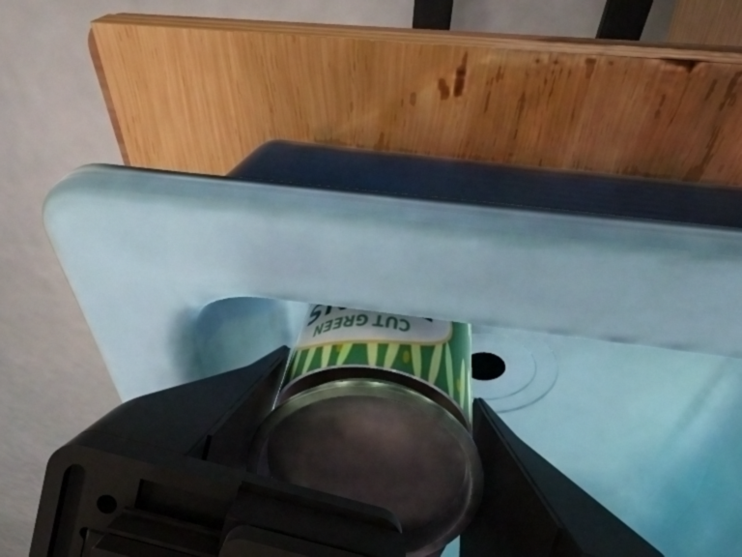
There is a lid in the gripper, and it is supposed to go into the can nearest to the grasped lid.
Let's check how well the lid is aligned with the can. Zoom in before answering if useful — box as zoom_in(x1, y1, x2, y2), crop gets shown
zoom_in(140, 197, 500, 557)
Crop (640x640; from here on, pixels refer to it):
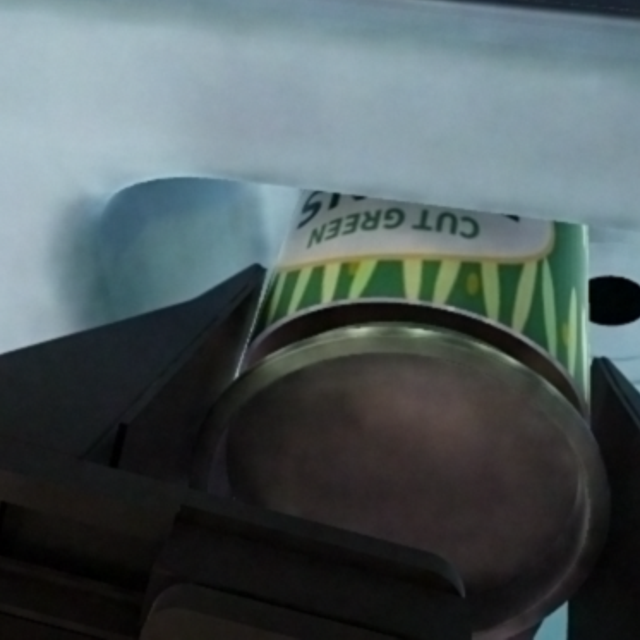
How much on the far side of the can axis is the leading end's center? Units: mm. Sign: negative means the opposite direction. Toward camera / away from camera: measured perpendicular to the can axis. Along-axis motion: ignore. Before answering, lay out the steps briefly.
Leading end at [401, 466], can at [410, 415]
Gap along the axis ≈ 10.3 mm
Pushed straight in, it lands at [410, 412]
Its miss has a component of 3.5 px to the near side
Scale that way ≈ 3.3 px/mm
Offset = 3.5 / 3.3 = 1.1 mm
Answer: -1.1
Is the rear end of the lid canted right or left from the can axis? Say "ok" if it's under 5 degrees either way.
ok
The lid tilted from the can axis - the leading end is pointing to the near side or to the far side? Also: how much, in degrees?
far side, 16 degrees
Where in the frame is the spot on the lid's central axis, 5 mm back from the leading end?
[398, 489]
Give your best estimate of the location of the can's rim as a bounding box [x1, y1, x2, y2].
[245, 302, 583, 505]
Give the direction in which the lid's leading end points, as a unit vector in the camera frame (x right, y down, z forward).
[0.07, -0.40, 0.91]
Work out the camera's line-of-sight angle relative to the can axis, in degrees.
57 degrees
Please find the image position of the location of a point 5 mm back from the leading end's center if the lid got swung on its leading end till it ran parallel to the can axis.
[396, 494]
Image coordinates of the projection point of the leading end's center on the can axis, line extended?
[401, 469]
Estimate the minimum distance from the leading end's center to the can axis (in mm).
1.1 mm
